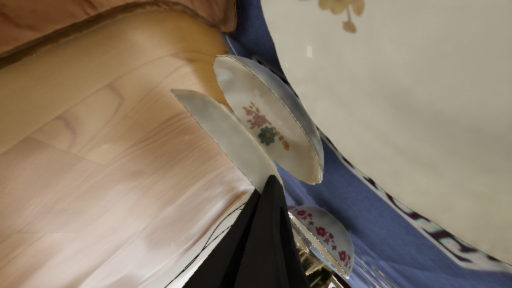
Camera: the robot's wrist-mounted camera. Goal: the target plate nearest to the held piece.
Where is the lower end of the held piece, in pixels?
(247, 137)

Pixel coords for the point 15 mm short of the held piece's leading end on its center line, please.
(232, 150)

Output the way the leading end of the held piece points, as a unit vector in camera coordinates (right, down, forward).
[0.75, -0.65, 0.14]

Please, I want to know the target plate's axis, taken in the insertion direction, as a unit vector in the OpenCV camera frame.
[0.75, -0.63, 0.18]

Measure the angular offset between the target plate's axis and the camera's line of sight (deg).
75

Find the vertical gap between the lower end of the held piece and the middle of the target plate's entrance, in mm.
14

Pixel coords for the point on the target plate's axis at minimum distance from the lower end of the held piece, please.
(248, 137)

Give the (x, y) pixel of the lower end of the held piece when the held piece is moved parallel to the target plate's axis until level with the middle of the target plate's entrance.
(262, 125)

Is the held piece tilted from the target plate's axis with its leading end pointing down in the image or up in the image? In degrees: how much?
1° up

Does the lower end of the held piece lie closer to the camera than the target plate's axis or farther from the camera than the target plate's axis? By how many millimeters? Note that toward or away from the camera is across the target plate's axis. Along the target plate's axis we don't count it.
Can't tell exactly from this view: somewhere between 6 mm closer and 7 mm farther. A closer look or another angle would help.

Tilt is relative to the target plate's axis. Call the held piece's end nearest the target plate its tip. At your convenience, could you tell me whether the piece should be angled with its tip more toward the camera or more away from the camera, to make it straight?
Away
